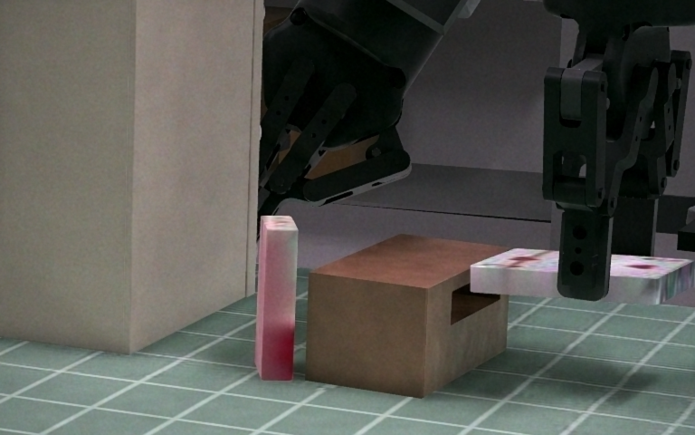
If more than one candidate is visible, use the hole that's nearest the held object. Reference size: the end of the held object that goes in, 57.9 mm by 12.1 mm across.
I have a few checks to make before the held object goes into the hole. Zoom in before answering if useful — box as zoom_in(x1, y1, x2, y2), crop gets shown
zoom_in(335, 70, 695, 430)
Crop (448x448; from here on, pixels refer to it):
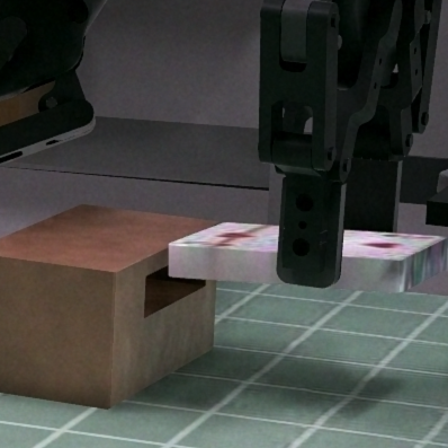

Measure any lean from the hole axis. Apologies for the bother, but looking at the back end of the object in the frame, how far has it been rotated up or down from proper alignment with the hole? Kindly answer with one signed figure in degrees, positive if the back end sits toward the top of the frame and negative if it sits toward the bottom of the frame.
+3°

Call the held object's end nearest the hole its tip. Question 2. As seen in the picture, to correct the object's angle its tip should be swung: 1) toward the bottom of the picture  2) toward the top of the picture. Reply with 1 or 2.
2

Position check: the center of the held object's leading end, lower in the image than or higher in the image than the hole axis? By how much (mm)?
12.9 mm higher

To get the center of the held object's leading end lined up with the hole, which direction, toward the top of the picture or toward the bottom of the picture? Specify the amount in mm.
12.9 mm down

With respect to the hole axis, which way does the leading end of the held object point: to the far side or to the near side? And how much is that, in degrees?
0°

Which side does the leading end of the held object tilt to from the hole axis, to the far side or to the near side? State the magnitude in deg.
0°

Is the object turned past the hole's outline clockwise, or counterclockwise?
clockwise

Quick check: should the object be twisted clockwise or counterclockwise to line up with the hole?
counterclockwise

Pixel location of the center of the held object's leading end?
(194, 248)

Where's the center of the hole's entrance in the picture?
(176, 281)

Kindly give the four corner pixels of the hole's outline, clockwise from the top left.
(145, 276), (207, 245), (205, 286), (143, 318)

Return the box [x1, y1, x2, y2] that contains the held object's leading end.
[166, 222, 221, 276]

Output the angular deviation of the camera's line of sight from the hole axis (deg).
69

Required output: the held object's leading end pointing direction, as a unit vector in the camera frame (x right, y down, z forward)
[-0.91, -0.06, 0.41]

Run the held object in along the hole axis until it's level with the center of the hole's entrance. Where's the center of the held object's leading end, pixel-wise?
(180, 246)

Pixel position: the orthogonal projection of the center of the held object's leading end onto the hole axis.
(190, 283)

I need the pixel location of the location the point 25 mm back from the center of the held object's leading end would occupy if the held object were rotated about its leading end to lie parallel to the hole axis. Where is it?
(257, 257)
